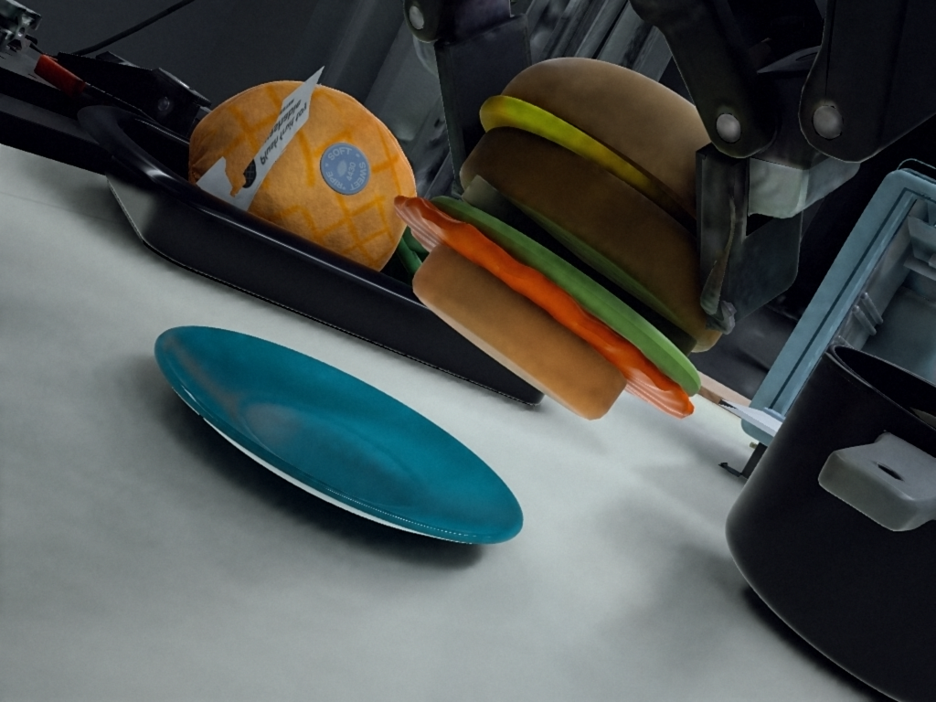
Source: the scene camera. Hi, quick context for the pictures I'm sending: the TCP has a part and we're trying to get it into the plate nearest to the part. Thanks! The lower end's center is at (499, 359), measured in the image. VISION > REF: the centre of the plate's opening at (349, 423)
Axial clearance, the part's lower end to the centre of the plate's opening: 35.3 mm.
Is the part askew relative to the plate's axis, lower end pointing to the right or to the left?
Left

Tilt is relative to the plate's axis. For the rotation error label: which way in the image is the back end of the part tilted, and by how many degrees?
Right, 7°

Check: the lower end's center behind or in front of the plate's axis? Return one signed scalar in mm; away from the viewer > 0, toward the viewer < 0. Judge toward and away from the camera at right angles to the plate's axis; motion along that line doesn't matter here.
-22.4

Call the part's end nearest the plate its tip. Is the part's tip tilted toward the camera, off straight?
Yes.

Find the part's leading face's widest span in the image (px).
225 px

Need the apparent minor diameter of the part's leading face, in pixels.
8 px

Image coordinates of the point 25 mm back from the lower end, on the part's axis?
(565, 267)

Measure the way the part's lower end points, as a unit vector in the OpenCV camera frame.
[-0.59, 0.81, -0.02]

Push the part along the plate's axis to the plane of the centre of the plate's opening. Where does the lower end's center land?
(424, 494)

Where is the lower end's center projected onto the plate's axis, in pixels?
(415, 299)

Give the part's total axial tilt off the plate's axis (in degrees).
12°
